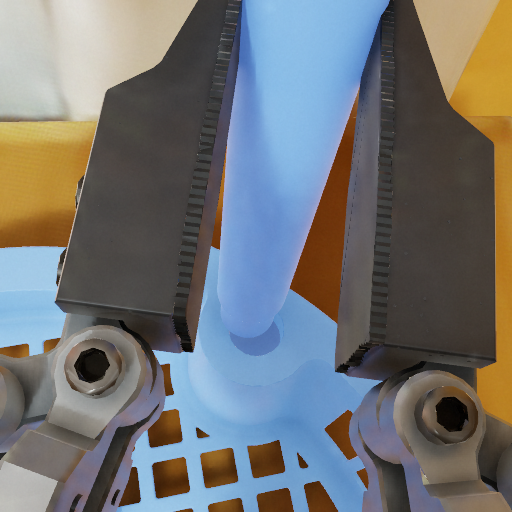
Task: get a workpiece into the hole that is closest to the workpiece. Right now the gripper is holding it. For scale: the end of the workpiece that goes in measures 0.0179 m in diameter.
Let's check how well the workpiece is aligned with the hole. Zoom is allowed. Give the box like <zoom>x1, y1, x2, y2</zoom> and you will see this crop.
<zoom>170, 220, 340, 390</zoom>
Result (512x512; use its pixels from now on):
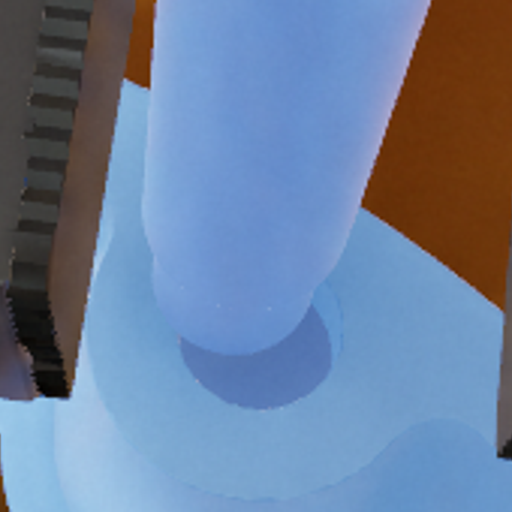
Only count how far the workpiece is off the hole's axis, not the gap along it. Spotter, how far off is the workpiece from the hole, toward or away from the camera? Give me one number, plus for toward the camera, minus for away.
-3.6 mm
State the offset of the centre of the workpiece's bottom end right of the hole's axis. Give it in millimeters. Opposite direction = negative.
-4.0
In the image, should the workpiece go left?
No
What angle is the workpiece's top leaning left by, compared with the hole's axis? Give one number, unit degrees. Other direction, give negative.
-1
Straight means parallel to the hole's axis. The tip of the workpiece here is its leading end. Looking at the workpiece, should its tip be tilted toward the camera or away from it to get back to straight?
away
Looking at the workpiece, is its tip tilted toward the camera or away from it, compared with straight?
toward
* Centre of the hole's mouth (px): (259, 326)
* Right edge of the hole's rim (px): (341, 342)
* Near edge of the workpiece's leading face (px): (217, 356)
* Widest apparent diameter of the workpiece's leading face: 161 px
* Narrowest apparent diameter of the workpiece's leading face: 151 px
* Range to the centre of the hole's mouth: 20.6 cm
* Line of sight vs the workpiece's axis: 21°
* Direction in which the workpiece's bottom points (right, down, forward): [-0.08, 0.43, 0.90]
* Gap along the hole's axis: 3.6 mm
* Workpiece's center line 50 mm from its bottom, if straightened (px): (259, 110)
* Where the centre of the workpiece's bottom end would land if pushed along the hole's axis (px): (230, 289)
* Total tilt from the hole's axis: 3°
